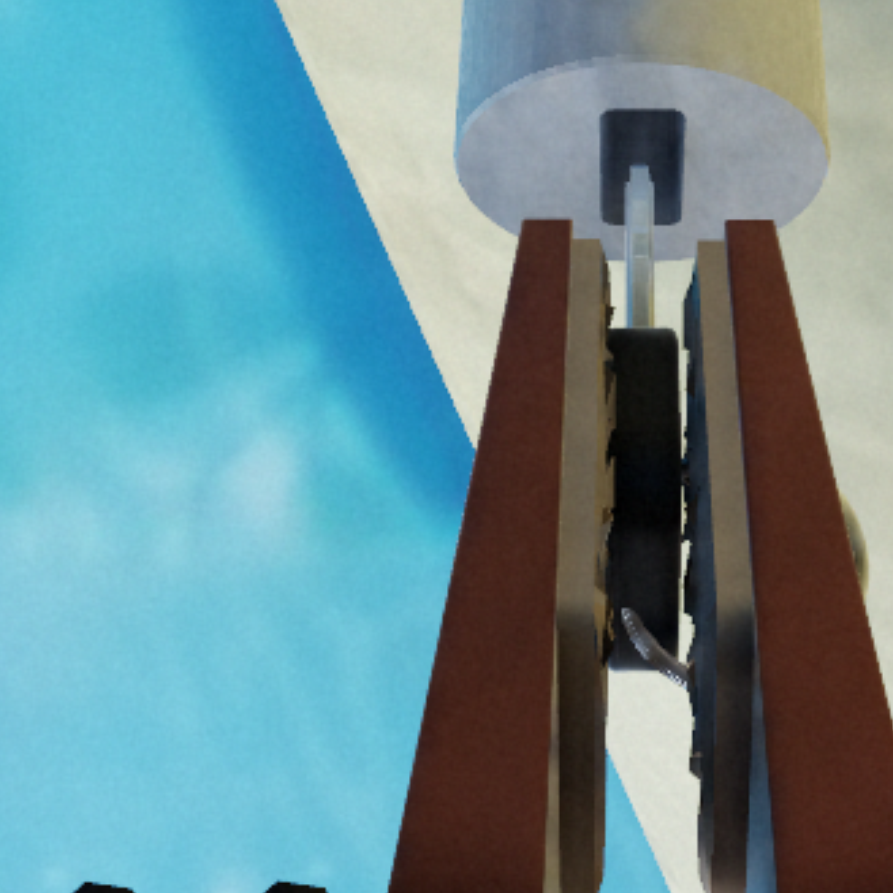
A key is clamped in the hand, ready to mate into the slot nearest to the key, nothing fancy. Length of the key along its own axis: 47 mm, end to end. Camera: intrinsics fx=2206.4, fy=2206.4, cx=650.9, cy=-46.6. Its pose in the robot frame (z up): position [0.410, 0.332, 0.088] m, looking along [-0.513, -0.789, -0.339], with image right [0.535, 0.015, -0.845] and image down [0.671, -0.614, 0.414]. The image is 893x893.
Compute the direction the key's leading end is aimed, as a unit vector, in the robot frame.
[-0.80, -0.32, -0.50]
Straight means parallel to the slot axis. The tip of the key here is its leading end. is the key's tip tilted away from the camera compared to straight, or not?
yes
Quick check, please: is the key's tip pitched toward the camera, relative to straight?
No
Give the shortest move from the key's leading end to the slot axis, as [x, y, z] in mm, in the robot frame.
[0.1, -0.6, -0.2]
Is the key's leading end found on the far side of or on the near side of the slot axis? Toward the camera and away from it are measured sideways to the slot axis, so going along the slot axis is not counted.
near side
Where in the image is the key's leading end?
[639, 168]
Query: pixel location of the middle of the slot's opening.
[642, 169]
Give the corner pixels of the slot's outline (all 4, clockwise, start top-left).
[599, 109], [686, 109], [681, 225], [601, 225]
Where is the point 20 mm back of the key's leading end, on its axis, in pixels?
[640, 341]
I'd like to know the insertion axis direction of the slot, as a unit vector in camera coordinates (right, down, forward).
[0.00, -0.79, 0.61]
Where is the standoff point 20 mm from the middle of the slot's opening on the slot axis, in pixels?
[642, 393]
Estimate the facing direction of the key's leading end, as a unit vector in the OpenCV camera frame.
[-0.01, -0.55, 0.83]
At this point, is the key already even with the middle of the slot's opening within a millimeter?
yes
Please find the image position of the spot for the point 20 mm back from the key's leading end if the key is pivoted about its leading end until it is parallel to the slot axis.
[639, 394]
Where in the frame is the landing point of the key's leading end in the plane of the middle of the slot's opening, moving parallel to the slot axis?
[639, 165]
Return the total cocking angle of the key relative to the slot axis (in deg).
19
